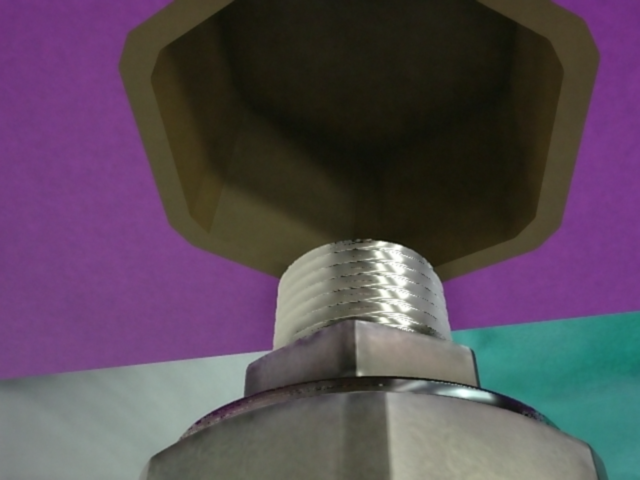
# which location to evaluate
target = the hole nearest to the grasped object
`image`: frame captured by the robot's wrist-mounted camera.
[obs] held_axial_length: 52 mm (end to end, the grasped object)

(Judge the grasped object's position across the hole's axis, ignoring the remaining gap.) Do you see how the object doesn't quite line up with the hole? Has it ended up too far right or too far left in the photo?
It's ended up too far right.
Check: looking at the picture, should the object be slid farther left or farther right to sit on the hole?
Farther left
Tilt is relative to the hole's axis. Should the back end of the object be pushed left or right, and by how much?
Left, 5.1°
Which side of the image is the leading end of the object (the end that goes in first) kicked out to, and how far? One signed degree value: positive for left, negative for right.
5.1°
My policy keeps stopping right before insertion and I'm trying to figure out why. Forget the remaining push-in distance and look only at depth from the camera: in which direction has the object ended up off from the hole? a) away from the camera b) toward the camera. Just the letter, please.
a
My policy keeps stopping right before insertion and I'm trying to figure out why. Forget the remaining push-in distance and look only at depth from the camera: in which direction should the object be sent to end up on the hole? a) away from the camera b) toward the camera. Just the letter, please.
b
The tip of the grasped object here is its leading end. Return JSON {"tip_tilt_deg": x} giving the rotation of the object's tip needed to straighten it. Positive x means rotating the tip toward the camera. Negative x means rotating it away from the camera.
{"tip_tilt_deg": -2.5}
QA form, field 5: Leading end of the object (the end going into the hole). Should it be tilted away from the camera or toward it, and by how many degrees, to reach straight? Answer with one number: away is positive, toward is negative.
2.5°
